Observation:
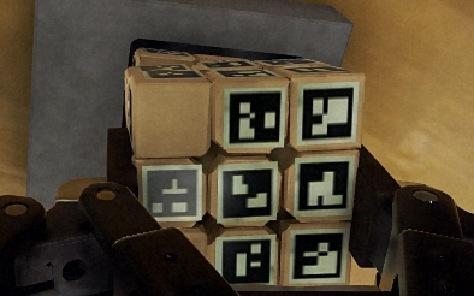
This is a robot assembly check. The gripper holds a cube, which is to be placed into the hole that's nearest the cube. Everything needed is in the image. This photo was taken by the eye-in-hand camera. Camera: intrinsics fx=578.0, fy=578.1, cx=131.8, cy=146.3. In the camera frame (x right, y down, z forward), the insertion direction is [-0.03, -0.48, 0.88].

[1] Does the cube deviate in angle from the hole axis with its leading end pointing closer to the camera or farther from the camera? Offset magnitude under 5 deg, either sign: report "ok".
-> farther
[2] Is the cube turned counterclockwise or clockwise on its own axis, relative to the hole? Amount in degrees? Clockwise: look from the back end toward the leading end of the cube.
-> 1 deg counterclockwise
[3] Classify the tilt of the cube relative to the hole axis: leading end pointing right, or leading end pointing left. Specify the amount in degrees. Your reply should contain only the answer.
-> 4 deg left
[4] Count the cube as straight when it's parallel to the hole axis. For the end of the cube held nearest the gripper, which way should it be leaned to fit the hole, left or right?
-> left
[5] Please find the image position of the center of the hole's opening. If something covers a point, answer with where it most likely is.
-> (205, 128)
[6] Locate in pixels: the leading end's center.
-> (209, 138)
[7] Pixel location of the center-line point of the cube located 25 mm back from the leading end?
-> (221, 158)
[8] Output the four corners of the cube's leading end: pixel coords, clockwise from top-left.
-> (134, 46), (306, 64), (277, 223), (117, 209)
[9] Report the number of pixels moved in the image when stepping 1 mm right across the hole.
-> 2.8
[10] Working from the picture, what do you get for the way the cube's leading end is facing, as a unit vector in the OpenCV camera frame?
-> [-0.02, -0.25, 0.97]
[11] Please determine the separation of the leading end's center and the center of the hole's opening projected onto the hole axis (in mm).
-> 10
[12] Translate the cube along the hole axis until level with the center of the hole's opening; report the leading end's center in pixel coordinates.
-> (205, 125)
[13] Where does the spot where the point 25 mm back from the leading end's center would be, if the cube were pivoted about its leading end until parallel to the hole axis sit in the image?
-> (221, 177)
